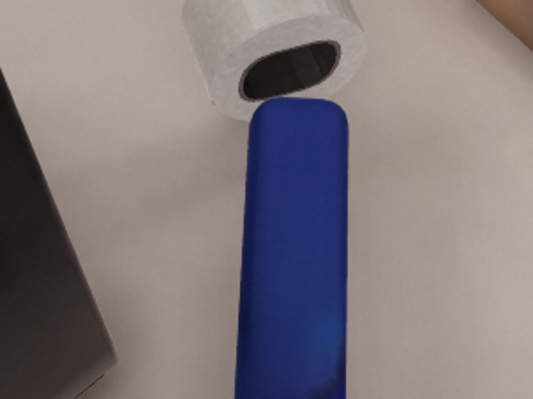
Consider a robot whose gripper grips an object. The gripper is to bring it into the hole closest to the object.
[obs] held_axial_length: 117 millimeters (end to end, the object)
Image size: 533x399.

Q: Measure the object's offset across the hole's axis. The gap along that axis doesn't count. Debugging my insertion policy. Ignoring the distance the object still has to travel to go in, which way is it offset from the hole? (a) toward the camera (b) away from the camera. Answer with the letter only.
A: a
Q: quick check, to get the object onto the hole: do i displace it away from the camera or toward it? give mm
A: away from the camera, 3.0 mm
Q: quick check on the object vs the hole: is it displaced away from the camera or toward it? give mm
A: toward the camera, 3.0 mm
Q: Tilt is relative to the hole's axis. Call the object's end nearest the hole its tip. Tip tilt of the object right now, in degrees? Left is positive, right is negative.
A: -22°
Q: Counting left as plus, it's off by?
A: 0.9 mm
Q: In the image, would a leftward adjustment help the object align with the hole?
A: No
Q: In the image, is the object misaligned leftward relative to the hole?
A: Yes
